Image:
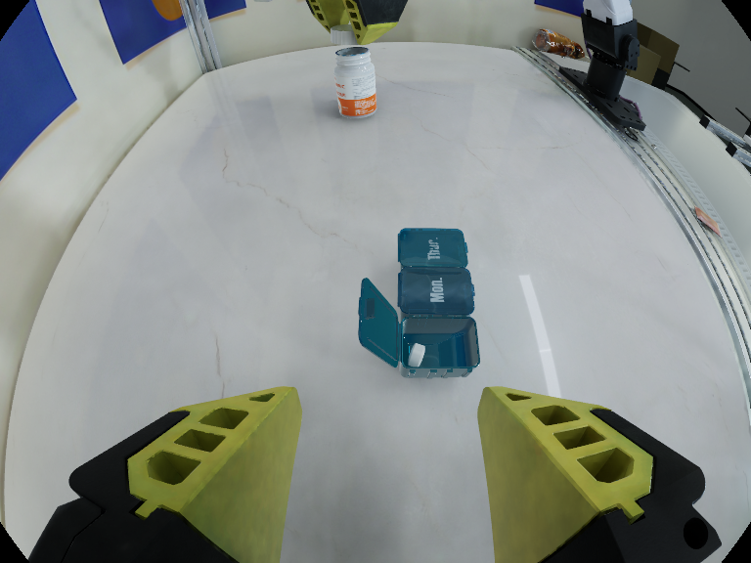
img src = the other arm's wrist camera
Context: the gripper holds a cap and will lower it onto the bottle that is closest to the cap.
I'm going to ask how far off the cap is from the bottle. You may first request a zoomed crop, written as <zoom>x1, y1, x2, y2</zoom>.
<zoom>300, 0, 400, 100</zoom>
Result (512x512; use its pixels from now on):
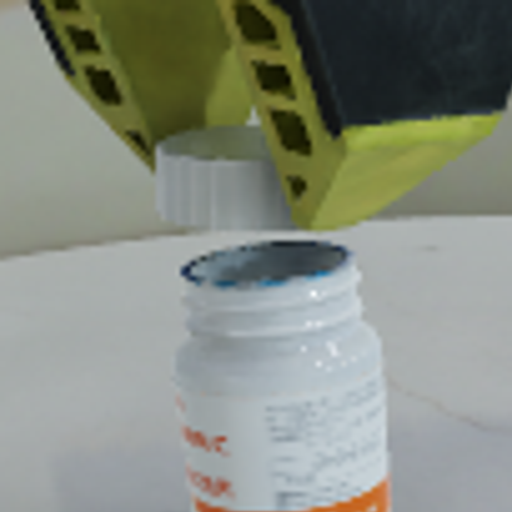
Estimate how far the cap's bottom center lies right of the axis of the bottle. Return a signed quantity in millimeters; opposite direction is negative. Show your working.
Bottom at (261, 208), bottle at (267, 260)
Gap along the axis ≈ 11.7 mm
Pushed straight on, it lands at (266, 259)
Its miss has a component of 0.5 px left
Scale that way ≈ 4.95 px/mm
Offset = 0.5 / 4.95 = 0.1 mm
=> -0.1
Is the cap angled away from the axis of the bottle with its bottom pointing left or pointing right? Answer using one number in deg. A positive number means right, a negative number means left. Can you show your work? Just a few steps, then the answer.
Bottom at (261, 208)
10 mm back along its center line: (262, 164)
If it were straight, that would be at (257, 164)
The difference has a component of 5.1 px right
At about 5.1 px/mm, that's 5.1 / 5.1 = 1.0 mm
Its rear end leans asin(1.0 / 10) = 6° that way, so its bottom points left
=> -6
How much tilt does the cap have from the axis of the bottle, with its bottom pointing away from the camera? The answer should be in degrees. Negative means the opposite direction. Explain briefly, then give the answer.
If it were straight, the cap would be seen about 77° from end-on
It's seen about 76° from end-on
Its rear end leans 77 - 76 = 1° toward the camera, so its bottom points away from the camera
=> +1
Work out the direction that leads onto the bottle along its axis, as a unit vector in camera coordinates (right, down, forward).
[0.05, 0.53, 0.85]
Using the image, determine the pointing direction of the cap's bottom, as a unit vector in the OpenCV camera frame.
[-0.05, 0.51, 0.86]
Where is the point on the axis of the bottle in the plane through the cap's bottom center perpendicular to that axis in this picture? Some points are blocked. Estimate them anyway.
(262, 209)
